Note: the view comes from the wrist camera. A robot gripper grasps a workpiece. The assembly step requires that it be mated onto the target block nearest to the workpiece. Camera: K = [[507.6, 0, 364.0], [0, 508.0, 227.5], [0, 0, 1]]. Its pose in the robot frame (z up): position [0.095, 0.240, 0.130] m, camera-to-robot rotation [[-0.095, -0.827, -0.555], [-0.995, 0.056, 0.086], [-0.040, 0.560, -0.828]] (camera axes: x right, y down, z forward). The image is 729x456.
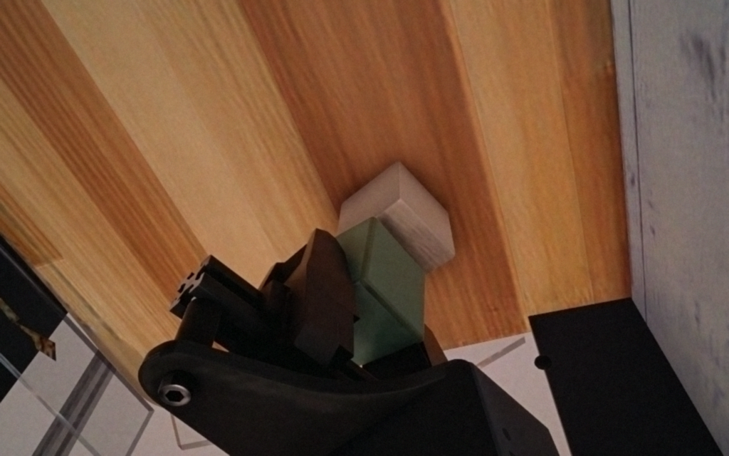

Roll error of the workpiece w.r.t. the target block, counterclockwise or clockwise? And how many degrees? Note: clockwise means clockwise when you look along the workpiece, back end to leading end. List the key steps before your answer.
Across its leading end, its midline runs from (329, 280) to (401, 244)
Matched to the target block, that would run from (332, 282) to (399, 241)
So it's rolled about 5° clockwise
=> 5 deg clockwise
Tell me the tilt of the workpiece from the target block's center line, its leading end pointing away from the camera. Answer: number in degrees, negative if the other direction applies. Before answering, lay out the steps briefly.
Leading end at (364, 263)
20 mm back along its center line: (356, 308)
If it were straight, that would be at (361, 304)
The difference has a component of 3.7 px away from the camera
At about 2.51 px/mm, that's 3.7 / 2.51 = 1.5 mm
Its back end leans asin(1.5 / 20) = 4° that way, so its leading end points toward the camera
=> -4
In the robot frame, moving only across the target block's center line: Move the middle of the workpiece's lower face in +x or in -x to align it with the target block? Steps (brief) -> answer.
Move right ≈ 10.3 mm, along [-0.10, -1.00, 0.00]
Move away from the camera ≈ 1.7 mm, along [-1.00, 0.10, 0.00]
x: 10.3 × -0.1 + 1.7 × -1.0 = -2.7 mm
=> -x
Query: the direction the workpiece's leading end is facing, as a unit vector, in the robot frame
[0.07, -0.08, -0.99]
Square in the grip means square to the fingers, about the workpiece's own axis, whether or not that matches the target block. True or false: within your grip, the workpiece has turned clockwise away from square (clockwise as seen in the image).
True
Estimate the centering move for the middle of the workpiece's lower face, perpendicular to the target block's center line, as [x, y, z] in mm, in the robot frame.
[-2.7, -10.1, 0.0]
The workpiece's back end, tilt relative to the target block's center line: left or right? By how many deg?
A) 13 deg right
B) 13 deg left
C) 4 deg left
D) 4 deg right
C
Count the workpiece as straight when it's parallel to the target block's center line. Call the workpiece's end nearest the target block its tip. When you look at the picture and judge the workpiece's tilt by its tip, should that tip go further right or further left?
The tip should go further left.
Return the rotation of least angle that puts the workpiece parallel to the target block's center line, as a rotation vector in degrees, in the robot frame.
[4, 4, 0]
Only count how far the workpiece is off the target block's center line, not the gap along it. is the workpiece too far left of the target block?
yes
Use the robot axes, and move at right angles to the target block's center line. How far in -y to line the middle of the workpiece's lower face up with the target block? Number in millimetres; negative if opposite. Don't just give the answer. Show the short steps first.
Move right ≈ 10.3 mm, along [-0.10, -1.00, 0.00]
Move away from the camera ≈ 1.7 mm, along [-1.00, 0.10, 0.00]
y: 10.3 × -1.0 + 1.7 × 0.1 = -10.1 mm
=> 10.1
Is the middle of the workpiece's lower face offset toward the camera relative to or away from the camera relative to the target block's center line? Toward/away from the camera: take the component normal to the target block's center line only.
Toward
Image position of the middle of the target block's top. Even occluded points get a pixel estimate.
(395, 252)
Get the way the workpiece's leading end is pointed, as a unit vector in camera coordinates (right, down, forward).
[0.11, -0.62, 0.78]
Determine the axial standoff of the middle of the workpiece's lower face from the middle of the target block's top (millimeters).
8.7
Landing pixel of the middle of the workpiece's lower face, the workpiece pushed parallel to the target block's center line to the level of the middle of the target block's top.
(365, 247)
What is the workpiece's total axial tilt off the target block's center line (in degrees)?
6
